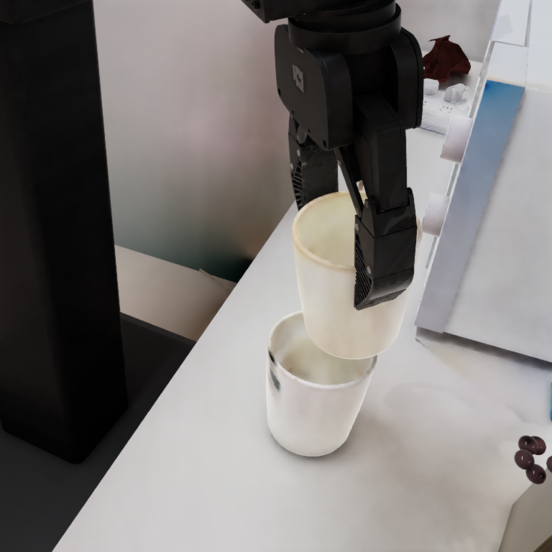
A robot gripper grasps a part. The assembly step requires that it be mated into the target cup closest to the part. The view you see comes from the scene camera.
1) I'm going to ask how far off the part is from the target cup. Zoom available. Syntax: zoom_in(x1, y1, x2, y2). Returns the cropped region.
zoom_in(210, 140, 500, 430)
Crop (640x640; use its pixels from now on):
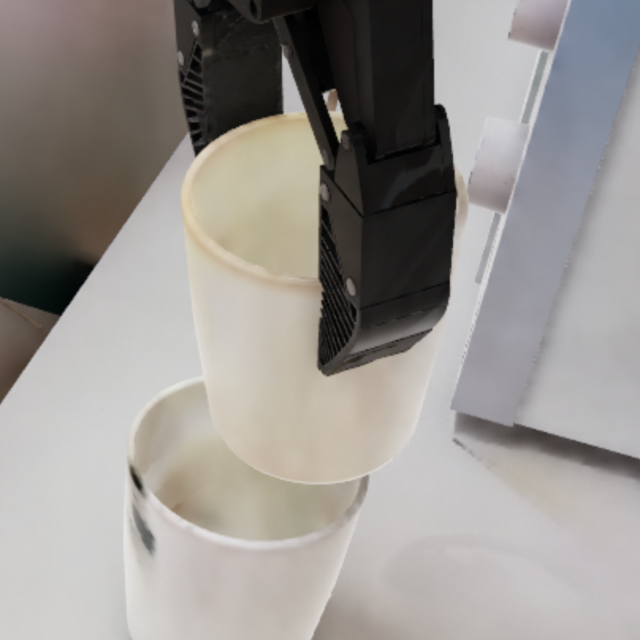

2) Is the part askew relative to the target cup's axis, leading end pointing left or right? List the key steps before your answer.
Leading end at (313, 411)
50 mm back along its center line: (318, 297)
If it were straight, that would be at (338, 291)
The difference has a component of 19.0 px left
At about 3.3 px/mm, that's 19.0 / 3.3 = 5.8 mm
Its tail end leans asin(5.8 / 50) = 7° that way, so its leading end points right
So: right

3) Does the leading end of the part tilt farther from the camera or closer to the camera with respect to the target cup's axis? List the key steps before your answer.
Leading end at (313, 411)
50 mm back along its center line: (318, 297)
If it were straight, that would be at (338, 291)
The difference has a component of 8.0 px closer to the camera
At about 1.96 px/mm, that's 8.0 / 1.96 = 4.1 mm
Its tail end leans asin(4.1 / 50) = 5° that way, so its leading end points farther from the camera
So: farther

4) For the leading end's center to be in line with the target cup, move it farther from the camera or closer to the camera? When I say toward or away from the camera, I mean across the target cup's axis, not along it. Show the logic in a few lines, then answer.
Leading end at (313, 411), target cup at (248, 453)
Gap along the axis ≈ 17.3 mm
Pushed straight in, it lands at (304, 449)
Its miss has a component of 15.4 px farther from the camera
Scale that way ≈ 2.06 px/mm
Offset = 15.4 / 2.06 = 7.5 mm
So: closer
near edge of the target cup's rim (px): (229, 536)
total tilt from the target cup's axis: 8°
